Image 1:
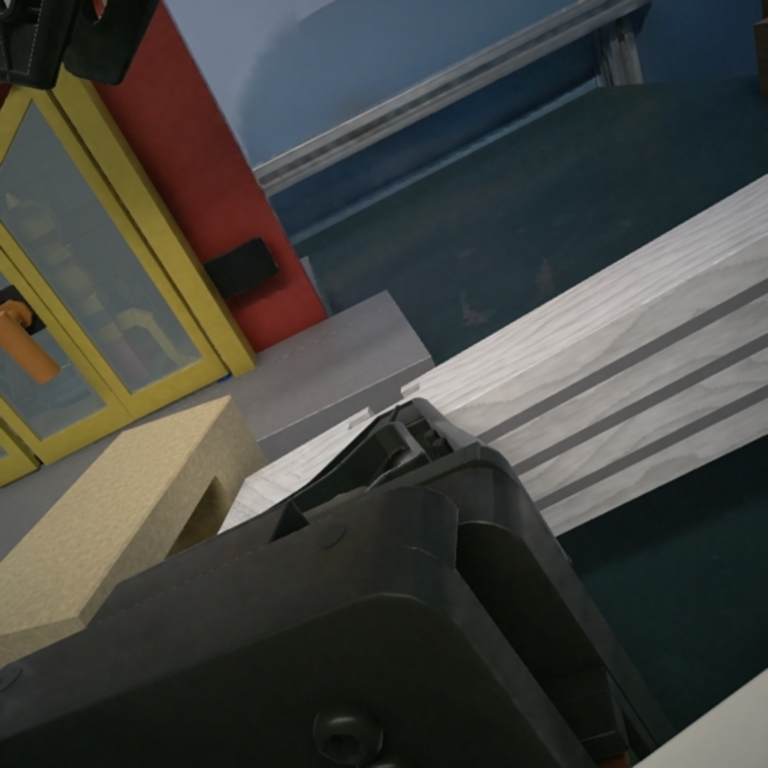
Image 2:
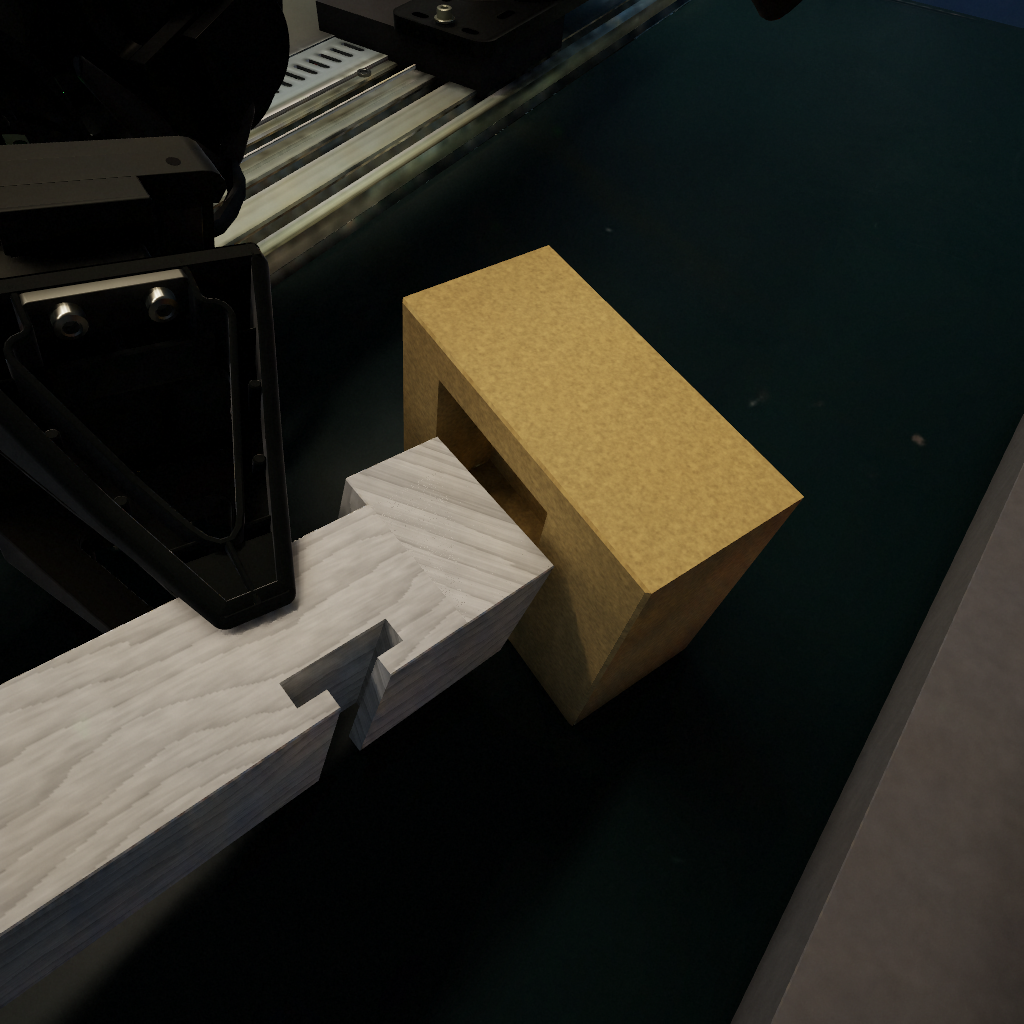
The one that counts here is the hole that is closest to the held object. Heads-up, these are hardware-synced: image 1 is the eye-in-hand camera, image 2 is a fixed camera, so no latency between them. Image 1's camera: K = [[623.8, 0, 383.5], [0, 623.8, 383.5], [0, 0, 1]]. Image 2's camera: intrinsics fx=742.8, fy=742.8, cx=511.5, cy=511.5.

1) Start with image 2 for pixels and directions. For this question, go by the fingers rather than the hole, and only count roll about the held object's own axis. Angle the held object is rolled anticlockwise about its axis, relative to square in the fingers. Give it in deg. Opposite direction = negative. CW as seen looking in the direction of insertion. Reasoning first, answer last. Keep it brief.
Across its leading end, its midline runs from x=419, y=489 to x=525, y=611
Square in the fingers, that would run from x=419, y=490 to x=526, y=611
So it's rolled about 1° clockwise
Answer: -1
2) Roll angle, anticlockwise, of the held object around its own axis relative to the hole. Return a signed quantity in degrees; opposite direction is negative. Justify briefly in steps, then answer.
Across its leading end, its midline runs from x=419, y=489 to x=525, y=611
Matched to the hole, that would run from x=418, y=492 to x=527, y=608
So it's rolled about 4° clockwise
Answer: -4
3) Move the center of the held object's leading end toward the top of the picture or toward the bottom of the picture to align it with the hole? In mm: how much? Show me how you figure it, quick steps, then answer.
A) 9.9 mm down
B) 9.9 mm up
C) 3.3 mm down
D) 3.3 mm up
Leading end at x=470, y=548, hole at x=482, y=497
Gap along the axis ≈ 8.5 mm
Pushed straight in, it lands at x=499, y=533
Its miss has a component of 39.5 px toward the bottom of the picture
Scale that way ≈ 3.99 px/mm
Offset = 39.5 / 3.99 = 9.9 mm
Answer: B
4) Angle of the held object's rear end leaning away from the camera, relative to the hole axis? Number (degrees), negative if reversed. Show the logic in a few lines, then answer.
If it were straight, the held object would be seen about 71° from end-on
It's seen about 59° from end-on
Its rear end leans 71 - 59 = 12° nearer to the camera, so its leading end points further from the camera
Answer: -12
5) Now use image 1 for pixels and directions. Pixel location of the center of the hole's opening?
x=226, y=587
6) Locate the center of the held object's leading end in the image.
x=272, y=571
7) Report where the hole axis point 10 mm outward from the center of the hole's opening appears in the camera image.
x=259, y=579
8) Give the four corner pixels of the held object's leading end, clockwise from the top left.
x=245, y=478, x=325, y=576, x=303, y=681, x=201, y=565
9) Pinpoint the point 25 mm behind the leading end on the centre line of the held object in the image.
x=346, y=532
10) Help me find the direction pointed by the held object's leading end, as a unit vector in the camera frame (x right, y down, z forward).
[-0.84, 0.49, 0.23]
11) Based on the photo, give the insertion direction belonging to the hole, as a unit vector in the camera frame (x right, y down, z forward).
[-0.91, 0.30, 0.28]
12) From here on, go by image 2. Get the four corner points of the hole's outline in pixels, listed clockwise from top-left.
x=438, y=379, x=547, y=513, x=521, y=604, x=433, y=486
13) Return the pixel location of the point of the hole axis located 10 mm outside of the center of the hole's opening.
x=448, y=515
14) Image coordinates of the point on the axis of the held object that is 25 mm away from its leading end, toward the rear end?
x=389, y=596
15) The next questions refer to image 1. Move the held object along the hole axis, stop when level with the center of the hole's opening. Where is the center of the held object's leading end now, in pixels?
x=246, y=578
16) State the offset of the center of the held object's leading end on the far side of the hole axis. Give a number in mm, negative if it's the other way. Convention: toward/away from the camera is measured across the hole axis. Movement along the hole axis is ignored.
9.9
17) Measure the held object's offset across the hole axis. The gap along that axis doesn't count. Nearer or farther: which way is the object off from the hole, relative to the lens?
Farther
